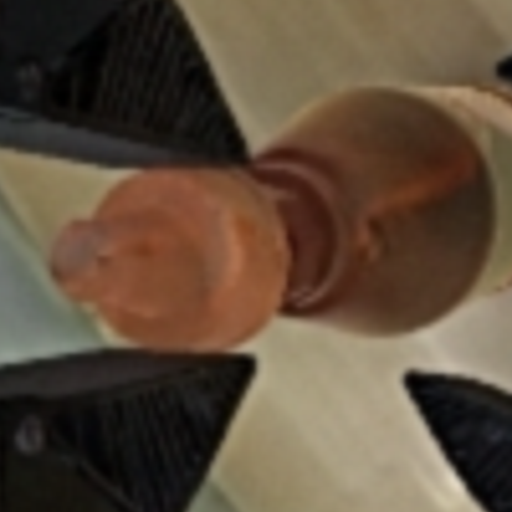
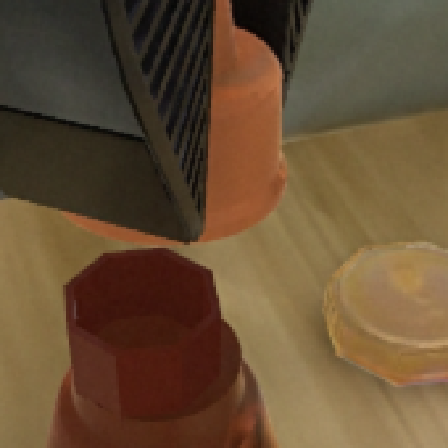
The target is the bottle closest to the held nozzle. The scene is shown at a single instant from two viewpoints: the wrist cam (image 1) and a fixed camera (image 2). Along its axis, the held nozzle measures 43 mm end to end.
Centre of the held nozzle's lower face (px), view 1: x=203, y=258
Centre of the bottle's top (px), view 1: x=236, y=253
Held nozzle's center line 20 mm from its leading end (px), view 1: x=147, y=258
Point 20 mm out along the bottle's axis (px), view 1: x=189, y=266
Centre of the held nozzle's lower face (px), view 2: x=165, y=180
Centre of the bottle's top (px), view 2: x=140, y=299
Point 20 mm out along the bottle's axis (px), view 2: x=134, y=193
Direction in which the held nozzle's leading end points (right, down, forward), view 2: [0.03, 0.75, 0.66]
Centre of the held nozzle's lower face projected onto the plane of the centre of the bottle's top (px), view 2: x=168, y=298
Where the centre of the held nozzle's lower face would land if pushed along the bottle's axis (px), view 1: x=255, y=245
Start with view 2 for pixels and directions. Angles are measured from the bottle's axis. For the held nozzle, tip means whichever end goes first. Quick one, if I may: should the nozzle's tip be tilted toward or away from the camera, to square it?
Away
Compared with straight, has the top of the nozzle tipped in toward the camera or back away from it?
It has tipped 6 degrees back away from the camera.
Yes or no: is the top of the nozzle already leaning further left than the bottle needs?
no
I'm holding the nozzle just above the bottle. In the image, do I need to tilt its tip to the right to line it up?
Yes
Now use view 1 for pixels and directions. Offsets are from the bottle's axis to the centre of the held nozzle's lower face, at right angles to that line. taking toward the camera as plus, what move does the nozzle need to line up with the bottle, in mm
-4 mm
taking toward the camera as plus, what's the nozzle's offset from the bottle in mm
+4 mm
